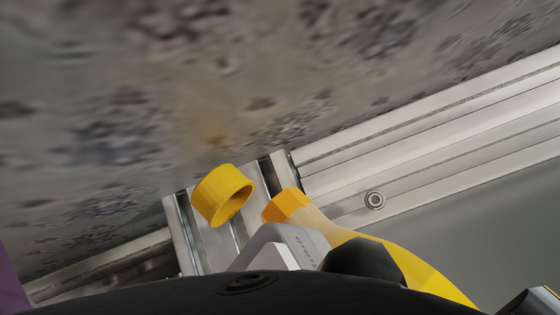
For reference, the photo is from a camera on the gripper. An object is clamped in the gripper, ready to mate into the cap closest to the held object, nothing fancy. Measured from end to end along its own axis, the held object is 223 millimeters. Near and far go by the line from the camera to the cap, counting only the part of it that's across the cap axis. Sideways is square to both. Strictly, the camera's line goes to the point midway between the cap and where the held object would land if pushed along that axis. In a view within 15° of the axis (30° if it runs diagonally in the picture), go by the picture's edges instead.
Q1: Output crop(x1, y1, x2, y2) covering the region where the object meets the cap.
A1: crop(210, 140, 350, 280)
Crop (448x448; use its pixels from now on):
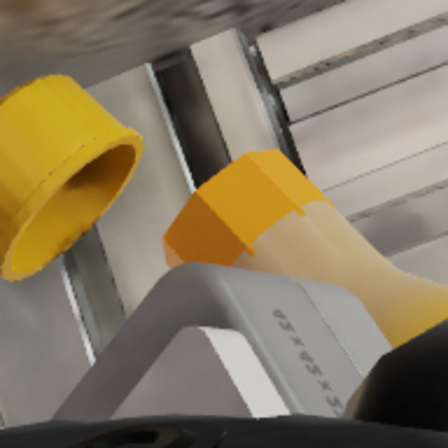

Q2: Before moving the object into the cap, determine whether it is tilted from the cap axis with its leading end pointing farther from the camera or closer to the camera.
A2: Farther

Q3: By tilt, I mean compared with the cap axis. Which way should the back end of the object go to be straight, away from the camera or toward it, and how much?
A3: Away from the camera, 9 degrees.

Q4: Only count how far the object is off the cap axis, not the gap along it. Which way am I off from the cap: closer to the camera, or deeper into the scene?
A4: Deeper into the scene.

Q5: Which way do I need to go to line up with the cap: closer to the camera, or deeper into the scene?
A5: Closer to the camera.

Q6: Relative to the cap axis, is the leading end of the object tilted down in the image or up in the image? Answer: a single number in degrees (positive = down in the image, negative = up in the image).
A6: -5

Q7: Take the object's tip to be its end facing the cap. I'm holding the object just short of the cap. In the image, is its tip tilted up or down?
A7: Up

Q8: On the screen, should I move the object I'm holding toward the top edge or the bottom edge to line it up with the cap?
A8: bottom
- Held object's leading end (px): [221, 205]
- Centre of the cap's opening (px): [75, 208]
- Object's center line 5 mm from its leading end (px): [240, 226]
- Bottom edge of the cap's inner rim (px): [14, 272]
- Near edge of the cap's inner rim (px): [53, 193]
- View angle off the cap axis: 74 degrees
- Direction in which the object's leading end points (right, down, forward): [-0.64, -0.64, 0.43]
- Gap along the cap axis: 16.8 mm
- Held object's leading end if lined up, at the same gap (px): [145, 277]
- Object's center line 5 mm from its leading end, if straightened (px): [243, 225]
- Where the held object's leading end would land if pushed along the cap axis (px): [151, 141]
